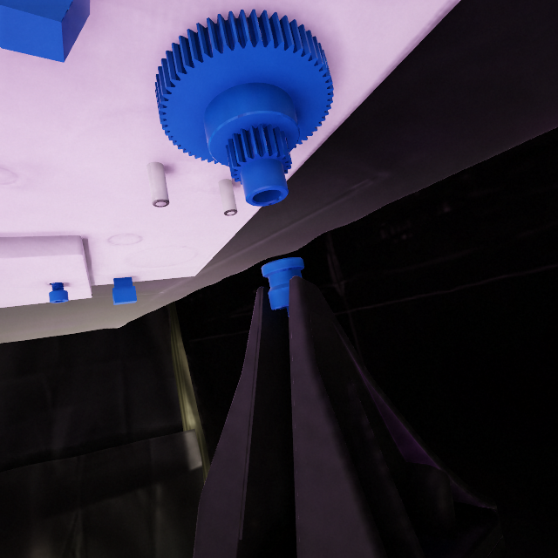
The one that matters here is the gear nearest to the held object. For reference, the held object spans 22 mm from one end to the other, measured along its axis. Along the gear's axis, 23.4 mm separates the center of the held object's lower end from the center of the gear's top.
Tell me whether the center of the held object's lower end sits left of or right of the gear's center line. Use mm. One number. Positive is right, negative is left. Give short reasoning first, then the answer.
Leading end at x=281, y=262, gear at x=267, y=197
Gap along the axis ≈ 23.4 mm
Pushed straight on, it lands at x=268, y=199
Its miss has a component of 0.7 px right
Scale that way ≈ 2.86 px/mm
Offset = 0.7 / 2.86 = 0.2 mm
Final answer: 0.2

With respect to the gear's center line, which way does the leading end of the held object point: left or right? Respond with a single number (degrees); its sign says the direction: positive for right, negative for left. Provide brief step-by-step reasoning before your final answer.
Leading end at x=281, y=262
10 mm back along its center line: x=288, y=291
If it were straight, that would be at x=287, y=291
The difference has a component of 0.1 px right
At about 2.97 px/mm, that's 0.1 / 2.97 = 0.0 mm
Its tail end leans asin(0.0 / 10) = 0° that way
Final answer: 0

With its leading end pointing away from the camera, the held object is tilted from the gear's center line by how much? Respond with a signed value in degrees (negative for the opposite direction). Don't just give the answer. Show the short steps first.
If it were straight, the held object would be seen about 78° from end-on
It's seen about 79° from end-on
Its tail end leans 79 - 78 = 1° away from the camera, so its leading end points towards the camera
Final answer: -1

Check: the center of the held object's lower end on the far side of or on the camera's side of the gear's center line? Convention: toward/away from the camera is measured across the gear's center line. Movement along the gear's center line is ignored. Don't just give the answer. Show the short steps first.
Leading end at x=281, y=262, gear at x=267, y=197
Gap along the axis ≈ 23.4 mm
Pushed straight on, it lands at x=268, y=199
Its miss has a component of 2.0 px away from the camera
Scale that way ≈ 1.18 px/mm
Offset = 2.0 / 1.18 = 1.7 mm
Final answer: far side

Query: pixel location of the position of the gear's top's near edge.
x=265, y=187

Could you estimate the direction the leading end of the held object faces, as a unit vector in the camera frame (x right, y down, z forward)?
[-0.21, -0.97, 0.14]

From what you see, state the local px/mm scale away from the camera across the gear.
1.2

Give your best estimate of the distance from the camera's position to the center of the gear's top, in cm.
11.4 cm

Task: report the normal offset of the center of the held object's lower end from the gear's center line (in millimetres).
1.7
